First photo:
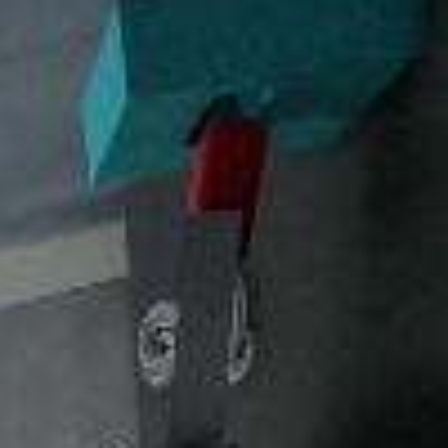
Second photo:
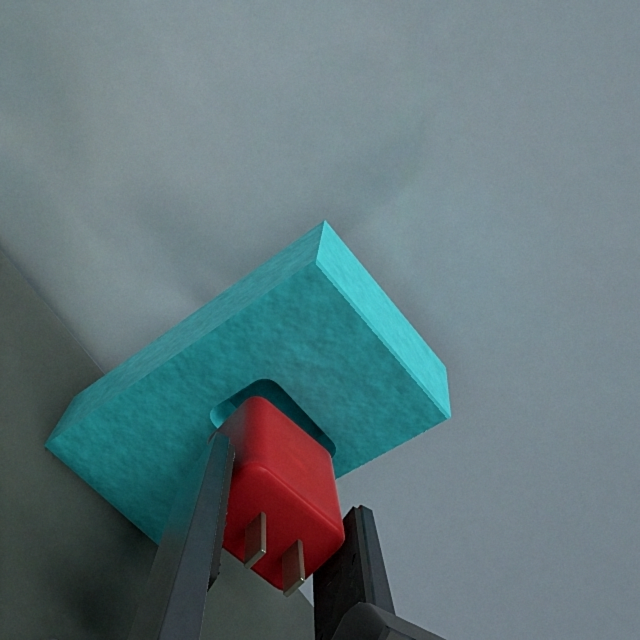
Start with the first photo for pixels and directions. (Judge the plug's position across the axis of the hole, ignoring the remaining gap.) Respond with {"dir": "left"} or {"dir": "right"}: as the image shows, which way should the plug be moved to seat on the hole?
{"dir": "left"}
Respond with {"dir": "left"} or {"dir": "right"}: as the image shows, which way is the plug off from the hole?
{"dir": "right"}
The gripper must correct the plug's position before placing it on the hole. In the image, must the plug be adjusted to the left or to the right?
To the left
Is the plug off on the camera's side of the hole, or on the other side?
the camera's side
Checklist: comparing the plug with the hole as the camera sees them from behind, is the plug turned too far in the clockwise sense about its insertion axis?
No
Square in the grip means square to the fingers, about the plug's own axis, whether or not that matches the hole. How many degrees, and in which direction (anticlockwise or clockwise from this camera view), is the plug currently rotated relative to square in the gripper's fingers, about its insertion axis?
12°, clockwise
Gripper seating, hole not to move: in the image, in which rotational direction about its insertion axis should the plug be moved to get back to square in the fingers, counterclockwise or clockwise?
Counterclockwise
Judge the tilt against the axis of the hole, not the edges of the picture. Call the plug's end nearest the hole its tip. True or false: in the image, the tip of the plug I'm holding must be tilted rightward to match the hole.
False
